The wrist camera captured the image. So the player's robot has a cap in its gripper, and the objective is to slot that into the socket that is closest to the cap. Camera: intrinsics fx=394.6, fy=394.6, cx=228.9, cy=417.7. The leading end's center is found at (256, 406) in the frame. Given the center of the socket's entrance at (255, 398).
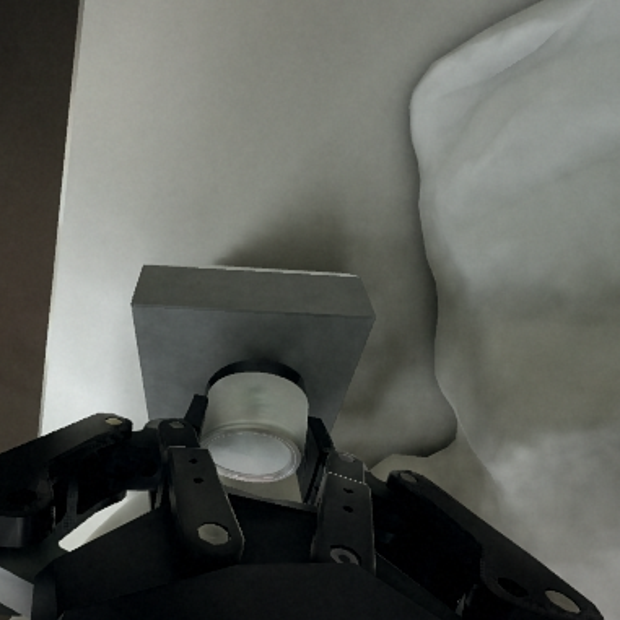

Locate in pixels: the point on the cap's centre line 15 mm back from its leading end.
(253, 434)
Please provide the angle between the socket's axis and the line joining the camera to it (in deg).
46
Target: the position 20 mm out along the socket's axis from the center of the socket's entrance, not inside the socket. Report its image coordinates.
(256, 433)
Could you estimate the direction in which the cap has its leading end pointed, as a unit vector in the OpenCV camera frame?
[0.13, -0.79, 0.59]
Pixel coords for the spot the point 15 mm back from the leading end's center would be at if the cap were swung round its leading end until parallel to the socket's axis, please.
(258, 432)
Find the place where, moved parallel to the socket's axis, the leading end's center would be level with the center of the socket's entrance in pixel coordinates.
(256, 399)
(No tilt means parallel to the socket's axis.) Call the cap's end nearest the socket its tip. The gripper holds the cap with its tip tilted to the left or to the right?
The tip is tilted to the right.
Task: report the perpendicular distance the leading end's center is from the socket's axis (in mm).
0.8
